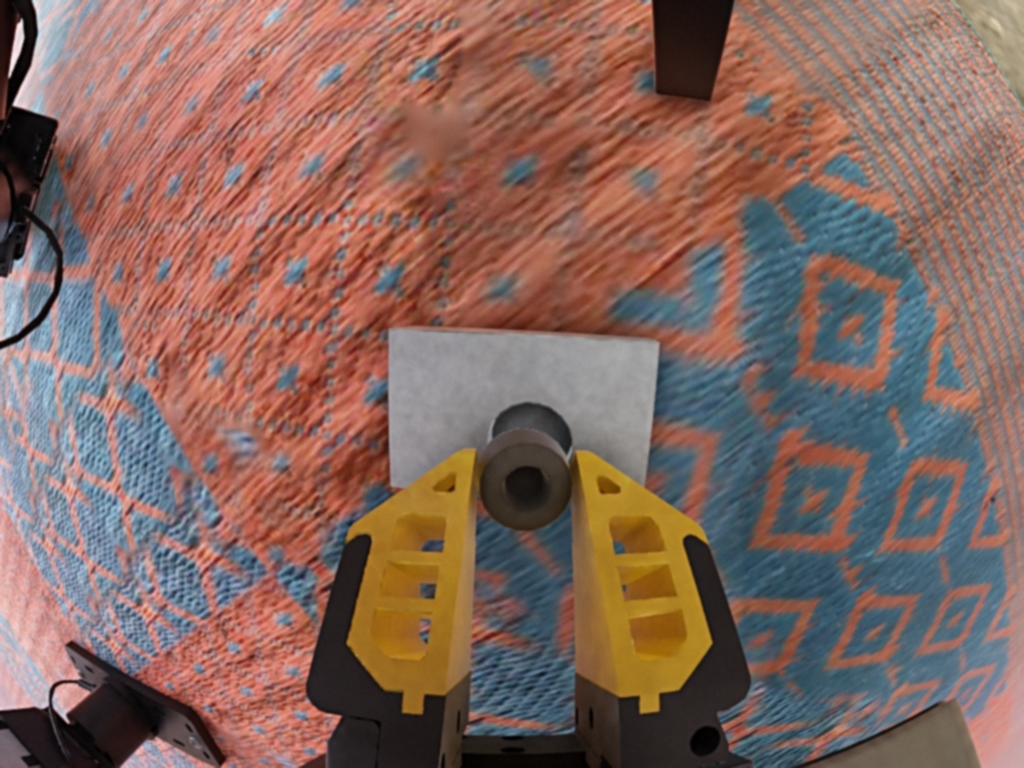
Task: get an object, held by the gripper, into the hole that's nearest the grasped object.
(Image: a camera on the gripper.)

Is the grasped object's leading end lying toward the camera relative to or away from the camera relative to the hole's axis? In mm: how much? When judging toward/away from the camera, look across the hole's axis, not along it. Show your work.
Leading end at (522, 473), hole at (529, 444)
Gap along the axis ≈ 17.9 mm
Pushed straight in, it lands at (528, 453)
Its miss has a component of 9.0 px away from the camera
Scale that way ≈ 3.09 px/mm
Offset = 9.0 / 3.09 = 2.9 mm
Final answer: 2.9 mm away

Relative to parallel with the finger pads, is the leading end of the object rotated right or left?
left

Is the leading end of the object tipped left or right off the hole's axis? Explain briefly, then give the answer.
Leading end at (522, 473)
10 mm back along its center line: (525, 484)
If it were straight, that would be at (517, 486)
The difference has a component of 6.8 px right
At about 3.98 px/mm, that's 6.8 / 3.98 = 1.7 mm
Its rear end leans asin(1.7 / 10) = 10° that way, so its leading end points left
Final answer: left

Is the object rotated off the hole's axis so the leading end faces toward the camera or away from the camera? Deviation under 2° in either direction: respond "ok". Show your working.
Leading end at (522, 473)
10 mm back along its center line: (525, 484)
If it were straight, that would be at (517, 486)
The difference has a component of 3.9 px toward the camera
At about 3.65 px/mm, that's 3.9 / 3.65 = 1.1 mm
Its rear end leans asin(1.1 / 10) = 6° that way, so its leading end points away from the camera
Final answer: away
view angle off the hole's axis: 17°
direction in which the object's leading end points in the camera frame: [-0.06, -0.11, 0.99]
